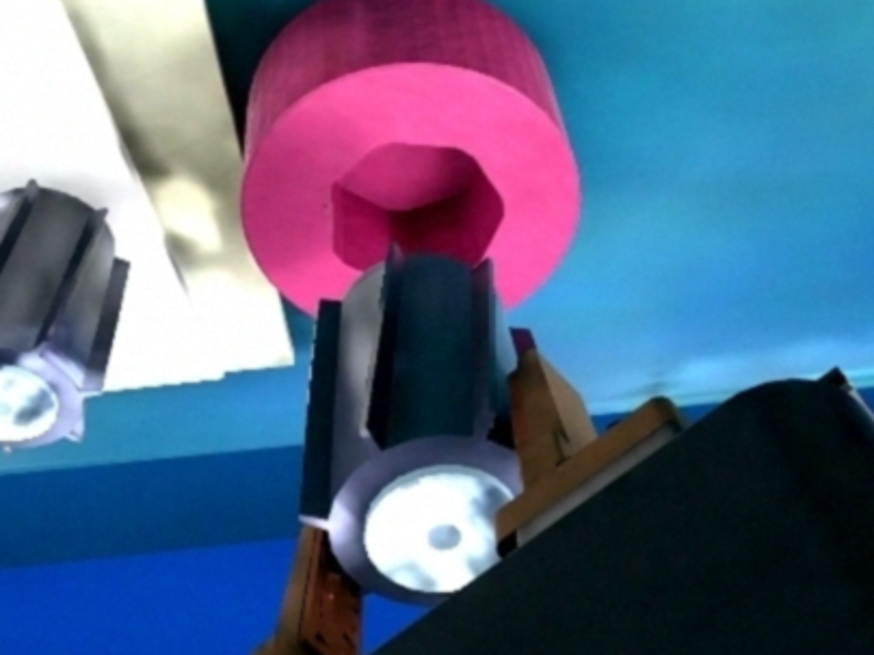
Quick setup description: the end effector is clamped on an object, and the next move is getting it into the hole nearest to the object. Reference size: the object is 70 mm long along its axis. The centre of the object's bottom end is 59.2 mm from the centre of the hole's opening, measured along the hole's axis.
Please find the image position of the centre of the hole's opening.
[414, 218]
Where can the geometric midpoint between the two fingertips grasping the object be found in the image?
[436, 464]
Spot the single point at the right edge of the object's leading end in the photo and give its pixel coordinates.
[506, 321]
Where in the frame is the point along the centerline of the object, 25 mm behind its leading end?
[427, 391]
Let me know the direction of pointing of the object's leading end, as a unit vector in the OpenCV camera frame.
[-0.11, -0.55, 0.83]
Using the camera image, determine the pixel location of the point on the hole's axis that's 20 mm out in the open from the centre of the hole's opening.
[419, 264]
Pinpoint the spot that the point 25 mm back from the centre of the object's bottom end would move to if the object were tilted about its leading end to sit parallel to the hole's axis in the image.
[429, 411]
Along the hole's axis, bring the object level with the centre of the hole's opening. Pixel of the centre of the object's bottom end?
[404, 179]
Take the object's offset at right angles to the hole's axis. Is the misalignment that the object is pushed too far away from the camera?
No
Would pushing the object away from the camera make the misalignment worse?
No
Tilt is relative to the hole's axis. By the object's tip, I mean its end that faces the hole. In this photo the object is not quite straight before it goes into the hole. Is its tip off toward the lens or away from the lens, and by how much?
Away from the lens, 13°
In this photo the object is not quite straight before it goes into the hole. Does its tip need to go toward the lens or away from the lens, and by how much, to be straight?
Toward the lens, 13°
